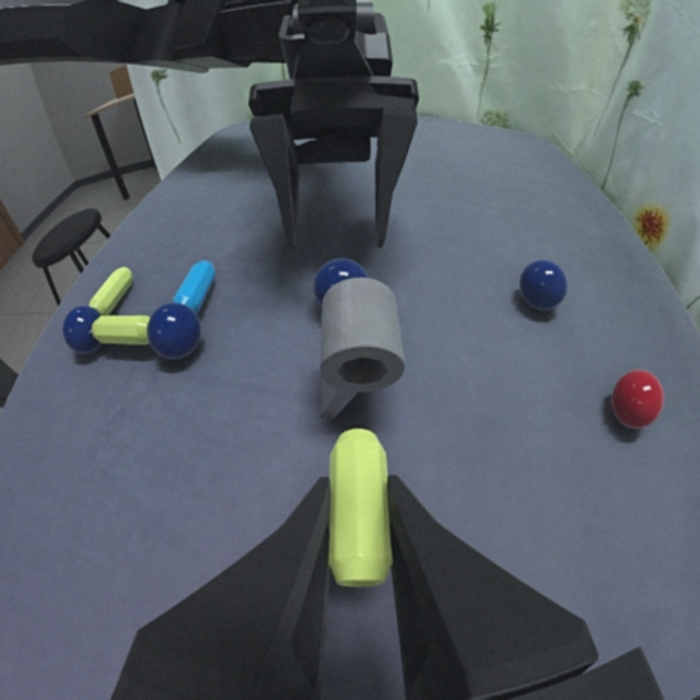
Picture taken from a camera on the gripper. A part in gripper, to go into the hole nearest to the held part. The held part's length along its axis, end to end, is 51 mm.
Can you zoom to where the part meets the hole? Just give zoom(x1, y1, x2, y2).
zoom(230, 270, 600, 640)
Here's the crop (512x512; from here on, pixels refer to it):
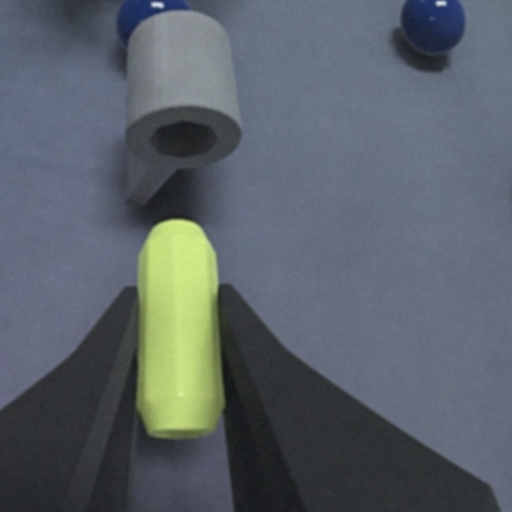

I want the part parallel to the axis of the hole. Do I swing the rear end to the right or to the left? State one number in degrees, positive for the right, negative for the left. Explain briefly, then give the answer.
Leading end at (176, 233)
50 mm back along its center line: (181, 428)
If it were straight, that would be at (182, 430)
The difference has a component of 1.1 px to the left
At about 4.63 px/mm, that's 1.1 / 4.63 = 0.2 mm
Its rear end leans asin(0.2 / 50) = 0° that way
So: 0

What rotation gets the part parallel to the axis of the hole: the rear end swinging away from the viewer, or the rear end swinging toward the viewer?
away
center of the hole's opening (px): (183, 140)
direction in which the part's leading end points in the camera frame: [-0.01, -0.67, 0.74]
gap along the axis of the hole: 28.7 mm
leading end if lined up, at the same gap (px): (188, 233)
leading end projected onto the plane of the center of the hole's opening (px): (173, 140)
